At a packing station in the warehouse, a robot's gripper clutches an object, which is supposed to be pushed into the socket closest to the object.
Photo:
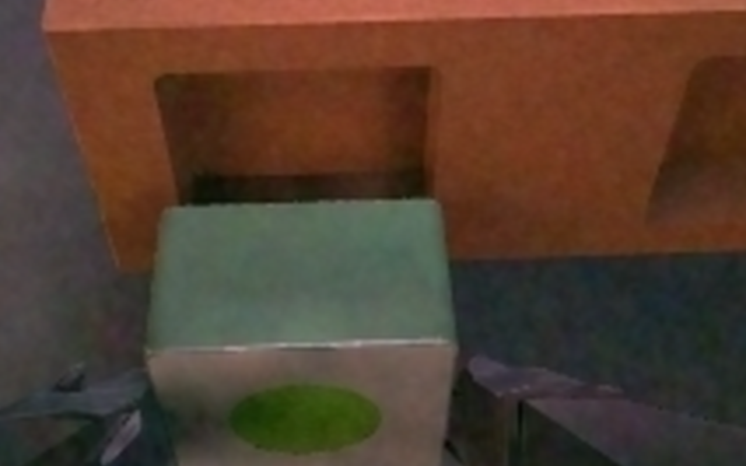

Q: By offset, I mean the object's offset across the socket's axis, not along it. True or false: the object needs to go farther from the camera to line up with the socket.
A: False
